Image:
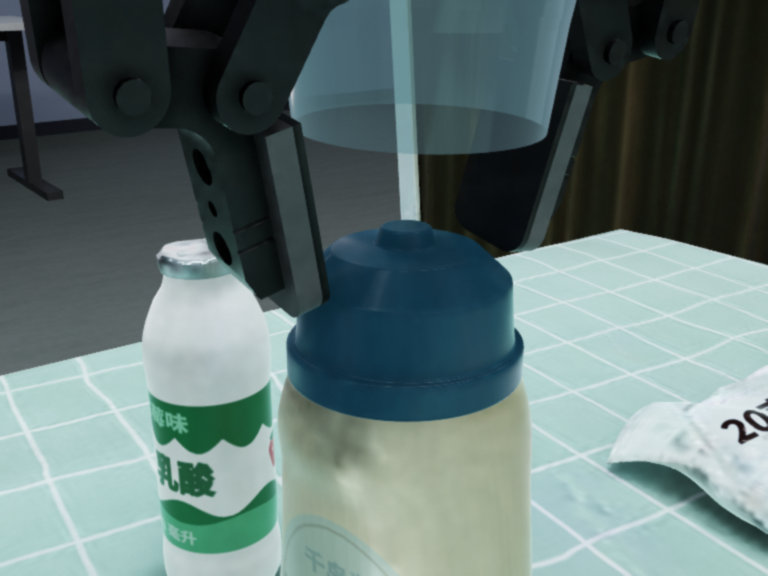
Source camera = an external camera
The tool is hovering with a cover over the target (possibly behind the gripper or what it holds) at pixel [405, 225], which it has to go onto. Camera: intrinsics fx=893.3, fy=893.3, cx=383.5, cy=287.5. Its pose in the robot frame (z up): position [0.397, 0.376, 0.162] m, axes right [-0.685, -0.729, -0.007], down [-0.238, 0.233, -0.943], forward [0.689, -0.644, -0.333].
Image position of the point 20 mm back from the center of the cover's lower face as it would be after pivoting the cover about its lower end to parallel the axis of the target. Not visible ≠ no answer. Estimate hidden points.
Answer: (419, 15)

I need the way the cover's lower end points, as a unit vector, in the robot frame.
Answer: [0.05, 0.00, -1.00]

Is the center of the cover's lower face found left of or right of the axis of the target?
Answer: right

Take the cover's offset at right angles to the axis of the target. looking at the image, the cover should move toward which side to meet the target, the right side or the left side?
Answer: the left side

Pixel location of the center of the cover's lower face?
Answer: (419, 126)

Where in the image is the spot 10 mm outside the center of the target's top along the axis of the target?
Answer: (405, 175)

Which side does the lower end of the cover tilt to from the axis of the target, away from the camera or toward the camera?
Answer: away

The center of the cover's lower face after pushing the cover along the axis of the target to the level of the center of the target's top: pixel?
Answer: (418, 226)

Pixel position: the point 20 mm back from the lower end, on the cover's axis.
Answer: (423, 15)

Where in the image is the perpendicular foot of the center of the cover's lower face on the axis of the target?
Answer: (405, 125)

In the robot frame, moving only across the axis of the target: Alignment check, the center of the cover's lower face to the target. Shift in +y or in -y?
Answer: +y

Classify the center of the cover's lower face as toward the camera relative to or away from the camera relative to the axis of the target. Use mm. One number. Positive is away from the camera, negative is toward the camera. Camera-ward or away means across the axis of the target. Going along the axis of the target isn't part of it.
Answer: -0.5

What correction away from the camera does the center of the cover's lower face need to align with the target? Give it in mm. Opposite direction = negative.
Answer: 0.5

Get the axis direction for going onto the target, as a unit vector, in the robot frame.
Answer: [0.00, 0.00, -1.00]

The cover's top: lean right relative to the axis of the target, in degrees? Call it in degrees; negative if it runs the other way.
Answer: 2

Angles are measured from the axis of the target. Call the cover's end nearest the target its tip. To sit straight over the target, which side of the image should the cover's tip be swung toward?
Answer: Right

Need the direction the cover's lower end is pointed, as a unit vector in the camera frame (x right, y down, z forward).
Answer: [-0.02, 0.93, 0.37]
